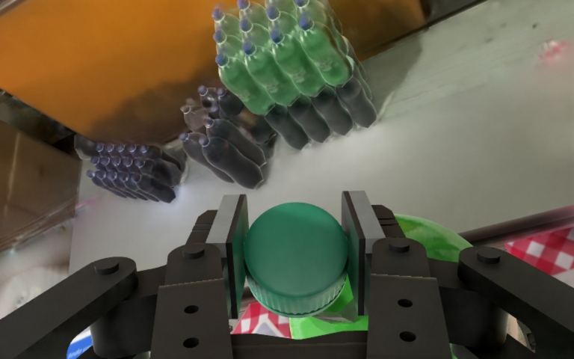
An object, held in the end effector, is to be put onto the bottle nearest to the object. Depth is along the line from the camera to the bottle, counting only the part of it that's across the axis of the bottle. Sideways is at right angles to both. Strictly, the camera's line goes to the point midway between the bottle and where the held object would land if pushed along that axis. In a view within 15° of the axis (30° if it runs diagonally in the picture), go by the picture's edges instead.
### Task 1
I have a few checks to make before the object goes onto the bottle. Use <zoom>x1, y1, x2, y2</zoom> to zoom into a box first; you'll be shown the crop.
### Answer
<zoom>180, 130, 390, 340</zoom>
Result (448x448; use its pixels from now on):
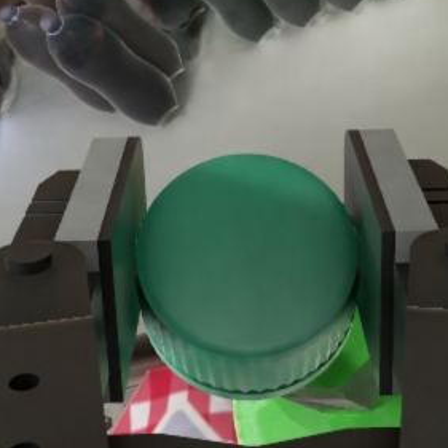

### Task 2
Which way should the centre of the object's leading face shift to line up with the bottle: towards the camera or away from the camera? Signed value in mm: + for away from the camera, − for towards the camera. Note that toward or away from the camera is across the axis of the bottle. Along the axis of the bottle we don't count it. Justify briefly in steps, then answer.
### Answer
Leading end at (248, 294), bottle at (315, 316)
Gap along the axis ≈ 12.2 mm
Pushed straight on, it lands at (280, 312)
Its miss has a component of 32.5 px away from the camera
Scale that way ≈ 5.89 px/mm
Offset = 32.5 / 5.89 = 5.5 mm
Answer: -5.5

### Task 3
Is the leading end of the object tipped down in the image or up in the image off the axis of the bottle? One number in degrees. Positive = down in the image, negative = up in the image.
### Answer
19

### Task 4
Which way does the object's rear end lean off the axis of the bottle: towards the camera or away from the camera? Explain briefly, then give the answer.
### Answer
Leading end at (248, 294)
10 mm back along its center line: (247, 267)
If it were straight, that would be at (217, 277)
The difference has a component of 17.3 px towards the camera
At about 6.27 px/mm, that's 17.3 / 6.27 = 2.8 mm
Its rear end leans asin(2.8 / 10) = 16° that way, so its leading end points away from the camera
Answer: towards

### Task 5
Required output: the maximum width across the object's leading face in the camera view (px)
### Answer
214

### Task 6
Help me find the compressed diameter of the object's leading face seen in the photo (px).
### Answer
201

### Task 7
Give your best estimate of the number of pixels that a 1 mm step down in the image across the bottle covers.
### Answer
6.6

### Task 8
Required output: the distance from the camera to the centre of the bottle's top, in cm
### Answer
16.4 cm

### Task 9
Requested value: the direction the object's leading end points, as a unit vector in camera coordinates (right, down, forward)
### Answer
[0.03, 0.53, 0.85]

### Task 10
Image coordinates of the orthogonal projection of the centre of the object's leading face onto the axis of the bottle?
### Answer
(284, 298)
